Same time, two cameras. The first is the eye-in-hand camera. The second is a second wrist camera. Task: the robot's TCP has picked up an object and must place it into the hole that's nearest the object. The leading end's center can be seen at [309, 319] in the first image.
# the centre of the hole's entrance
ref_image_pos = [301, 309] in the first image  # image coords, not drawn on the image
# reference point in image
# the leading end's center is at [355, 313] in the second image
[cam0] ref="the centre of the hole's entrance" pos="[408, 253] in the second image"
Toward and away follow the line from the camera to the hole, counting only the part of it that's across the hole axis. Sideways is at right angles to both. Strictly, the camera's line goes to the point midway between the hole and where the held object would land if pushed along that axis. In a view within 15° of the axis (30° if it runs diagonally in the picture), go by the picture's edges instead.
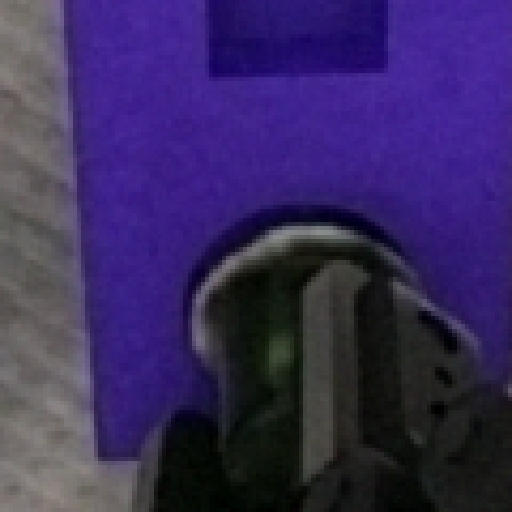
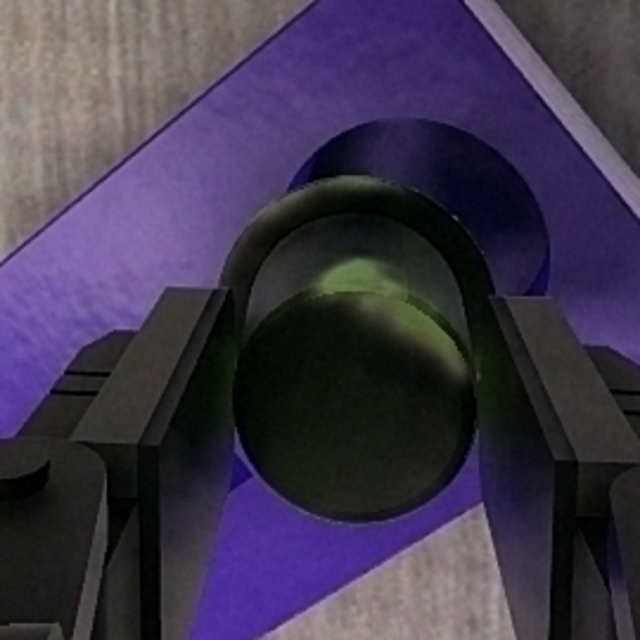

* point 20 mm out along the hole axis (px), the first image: [312, 381]
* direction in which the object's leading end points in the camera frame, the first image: [0.01, -0.52, 0.85]
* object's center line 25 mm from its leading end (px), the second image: [355, 395]
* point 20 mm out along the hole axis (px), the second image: [385, 307]
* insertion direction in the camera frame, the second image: [0.24, -0.13, 0.96]
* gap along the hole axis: 13.1 mm
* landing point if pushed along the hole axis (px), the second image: [373, 277]
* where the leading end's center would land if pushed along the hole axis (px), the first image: [301, 275]

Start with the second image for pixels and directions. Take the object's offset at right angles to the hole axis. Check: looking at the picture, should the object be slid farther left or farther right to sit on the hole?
Farther right

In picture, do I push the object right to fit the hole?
Yes

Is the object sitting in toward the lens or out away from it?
out

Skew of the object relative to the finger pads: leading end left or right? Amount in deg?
left, 0.4°

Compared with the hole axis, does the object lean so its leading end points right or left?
left

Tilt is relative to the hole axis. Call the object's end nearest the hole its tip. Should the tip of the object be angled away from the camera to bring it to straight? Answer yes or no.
no

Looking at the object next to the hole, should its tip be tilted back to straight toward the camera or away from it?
Its tip should be tilted back toward the camera.
